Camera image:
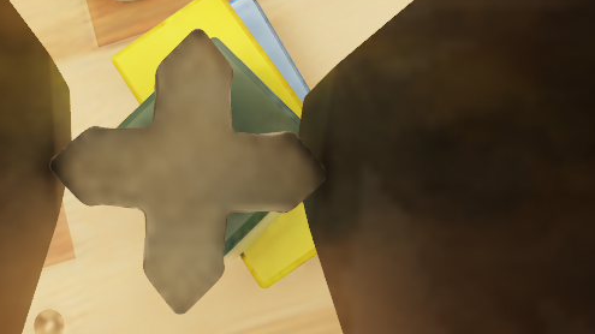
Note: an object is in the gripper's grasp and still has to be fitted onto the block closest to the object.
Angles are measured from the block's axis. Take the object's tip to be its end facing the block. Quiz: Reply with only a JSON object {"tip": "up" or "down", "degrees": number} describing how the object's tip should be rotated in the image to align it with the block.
{"tip": "down", "degrees": 7.9}

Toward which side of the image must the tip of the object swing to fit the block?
Right

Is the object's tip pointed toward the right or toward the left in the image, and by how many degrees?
Toward the left, 10.8°

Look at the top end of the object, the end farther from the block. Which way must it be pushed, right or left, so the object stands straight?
Left

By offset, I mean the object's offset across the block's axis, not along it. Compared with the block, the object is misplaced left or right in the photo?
Left

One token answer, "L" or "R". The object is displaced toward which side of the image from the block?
L

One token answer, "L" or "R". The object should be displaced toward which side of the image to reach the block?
R

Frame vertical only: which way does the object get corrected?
Toward the top

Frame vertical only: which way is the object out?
Toward the bottom

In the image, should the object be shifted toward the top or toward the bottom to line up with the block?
Toward the top
